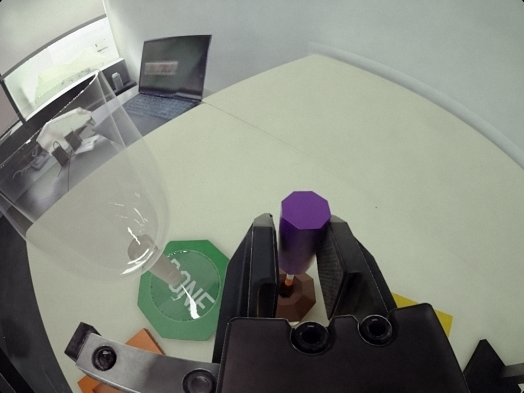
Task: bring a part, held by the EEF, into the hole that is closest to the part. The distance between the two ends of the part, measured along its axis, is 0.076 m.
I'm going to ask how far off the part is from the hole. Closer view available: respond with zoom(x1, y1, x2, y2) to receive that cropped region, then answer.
zoom(240, 230, 340, 330)
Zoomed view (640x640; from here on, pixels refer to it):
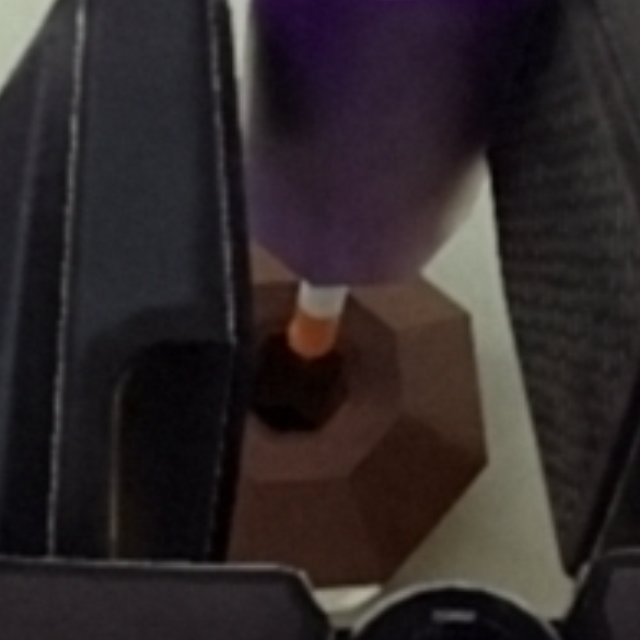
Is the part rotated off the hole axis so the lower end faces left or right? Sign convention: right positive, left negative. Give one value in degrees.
-1
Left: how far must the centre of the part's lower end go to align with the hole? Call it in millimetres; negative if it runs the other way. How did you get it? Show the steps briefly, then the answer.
Lower end at x=310, y=342, hole at x=295, y=378
Gap along the axis ≈ 7.4 mm
Pushed straight in, it lands at x=304, y=359
Its miss has a component of 9.5 px right
Scale that way ≈ 9.54 px/mm
Offset = 9.5 / 9.54 = 1.0 mm
Answer: +1.0
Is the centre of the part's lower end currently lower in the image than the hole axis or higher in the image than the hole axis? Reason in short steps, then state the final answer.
Lower end at x=310, y=342, hole at x=295, y=378
Gap along the axis ≈ 7.4 mm
Pushed straight in, it lands at x=304, y=359
Its miss has a component of 18.7 px up in the image
Scale that way ≈ 9.01 px/mm
Offset = 18.7 / 9.01 = 2.1 mm
Answer: Higher
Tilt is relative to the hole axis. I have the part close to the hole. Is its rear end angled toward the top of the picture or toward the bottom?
Top
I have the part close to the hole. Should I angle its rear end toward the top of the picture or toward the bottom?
Bottom
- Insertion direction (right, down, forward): [0.03, 0.60, 0.80]
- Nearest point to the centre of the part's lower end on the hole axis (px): x=301, y=361
